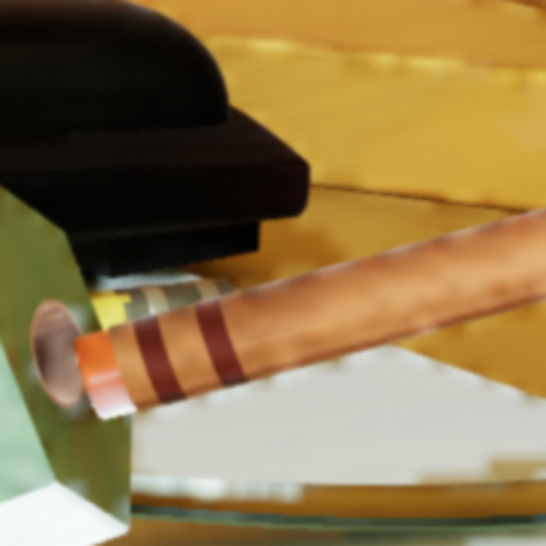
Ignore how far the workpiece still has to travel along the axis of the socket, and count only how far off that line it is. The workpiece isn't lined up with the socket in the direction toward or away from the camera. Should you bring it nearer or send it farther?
Farther
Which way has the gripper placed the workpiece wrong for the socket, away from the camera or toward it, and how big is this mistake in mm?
Toward the camera, 3 mm.
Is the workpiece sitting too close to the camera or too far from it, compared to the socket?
Too close
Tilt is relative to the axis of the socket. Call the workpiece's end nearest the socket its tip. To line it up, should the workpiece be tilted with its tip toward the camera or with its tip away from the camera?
Tilt it 15° with its tip away from the camera.
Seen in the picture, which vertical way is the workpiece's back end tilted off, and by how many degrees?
Down, 4°
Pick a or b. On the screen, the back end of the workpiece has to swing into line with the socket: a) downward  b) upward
b
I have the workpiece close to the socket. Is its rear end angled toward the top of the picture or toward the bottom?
Bottom
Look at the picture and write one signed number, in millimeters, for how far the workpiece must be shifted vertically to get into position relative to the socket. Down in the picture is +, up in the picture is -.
-3 mm
